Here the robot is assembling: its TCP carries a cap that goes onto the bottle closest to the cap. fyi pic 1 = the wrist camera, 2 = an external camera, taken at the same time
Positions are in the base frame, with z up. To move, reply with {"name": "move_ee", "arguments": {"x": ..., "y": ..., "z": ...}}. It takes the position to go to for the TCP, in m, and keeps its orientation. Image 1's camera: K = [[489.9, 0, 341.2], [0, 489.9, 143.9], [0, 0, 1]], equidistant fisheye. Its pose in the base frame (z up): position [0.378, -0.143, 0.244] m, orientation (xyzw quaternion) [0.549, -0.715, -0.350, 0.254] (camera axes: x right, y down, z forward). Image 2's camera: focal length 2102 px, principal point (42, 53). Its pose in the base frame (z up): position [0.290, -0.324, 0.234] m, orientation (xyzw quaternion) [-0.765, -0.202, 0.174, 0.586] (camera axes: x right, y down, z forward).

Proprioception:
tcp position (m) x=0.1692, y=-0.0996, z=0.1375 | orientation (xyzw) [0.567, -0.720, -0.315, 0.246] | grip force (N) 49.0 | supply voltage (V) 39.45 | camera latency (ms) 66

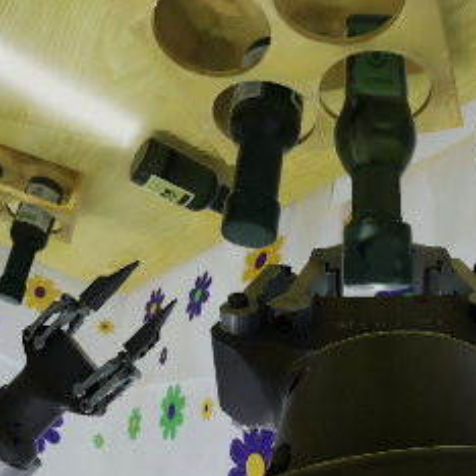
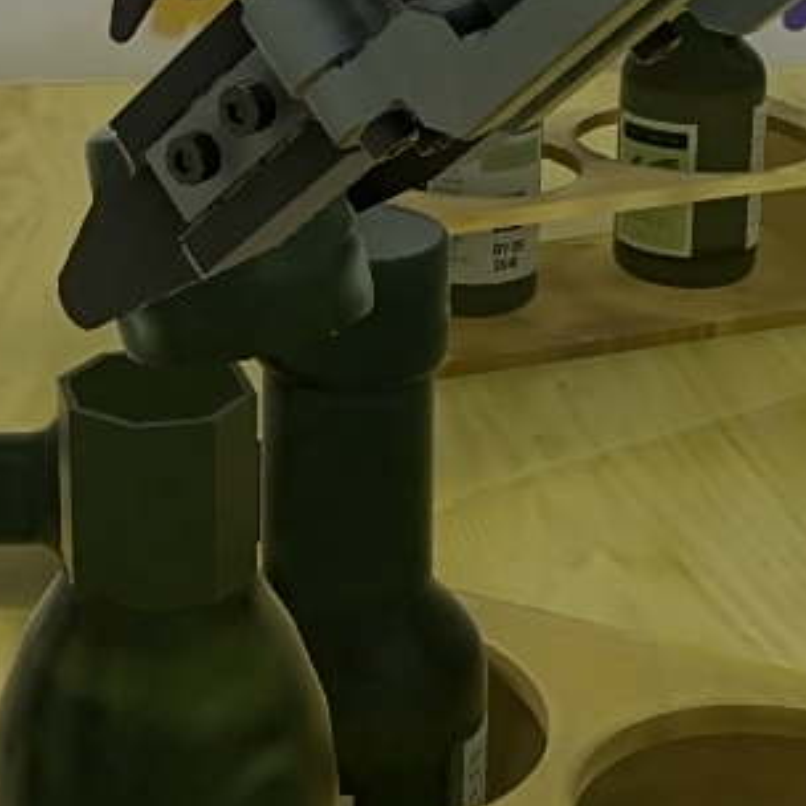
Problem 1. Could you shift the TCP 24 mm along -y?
{"name": "move_ee", "arguments": {"x": 0.1692, "y": -0.1236, "z": 0.1375}}

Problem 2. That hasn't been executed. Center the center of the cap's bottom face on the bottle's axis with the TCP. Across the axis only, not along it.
{"name": "move_ee", "arguments": {"x": 0.1541, "y": -0.0968, "z": 0.1375}}
